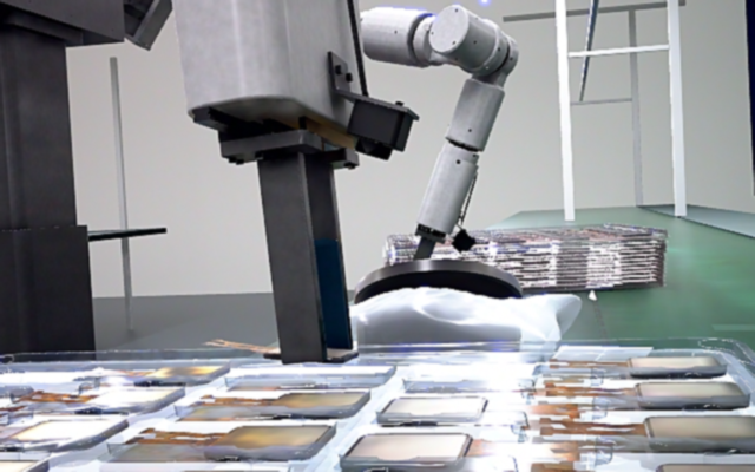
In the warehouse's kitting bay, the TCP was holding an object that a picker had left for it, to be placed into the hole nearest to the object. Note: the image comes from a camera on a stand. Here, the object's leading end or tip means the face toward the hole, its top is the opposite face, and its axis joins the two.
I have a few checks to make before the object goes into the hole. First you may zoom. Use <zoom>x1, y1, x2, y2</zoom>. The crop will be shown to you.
<zoom>170, 150, 480, 460</zoom>
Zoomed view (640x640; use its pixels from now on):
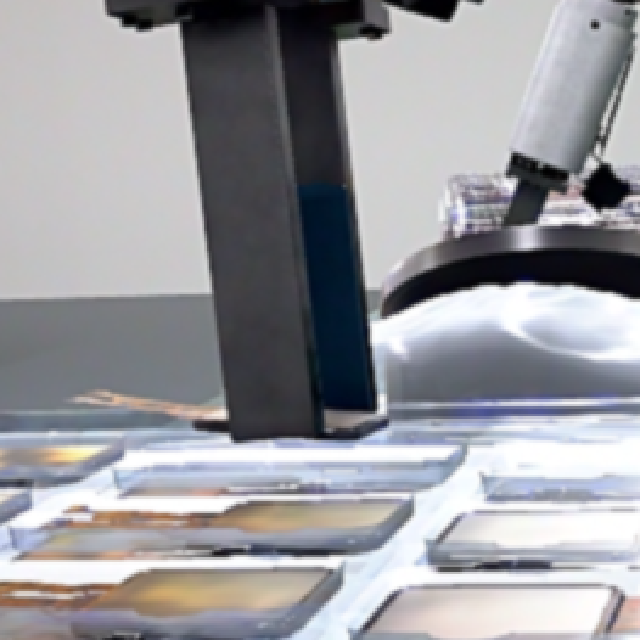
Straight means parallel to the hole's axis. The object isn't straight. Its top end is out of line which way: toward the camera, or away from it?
away
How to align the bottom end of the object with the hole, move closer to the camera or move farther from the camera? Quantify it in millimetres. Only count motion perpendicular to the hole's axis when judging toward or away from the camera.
Unclear from this view: somewhere between 9.0 mm closer and 3.0 mm farther. I'd look again from closer, or from another side.
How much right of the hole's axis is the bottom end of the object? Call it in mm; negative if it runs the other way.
0.7
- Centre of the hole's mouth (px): (290, 453)
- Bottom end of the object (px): (292, 427)
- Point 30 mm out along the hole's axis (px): (283, 318)
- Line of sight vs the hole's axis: 79°
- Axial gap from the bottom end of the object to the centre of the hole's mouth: 5.0 mm
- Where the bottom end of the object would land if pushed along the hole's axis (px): (293, 450)
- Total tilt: 6°
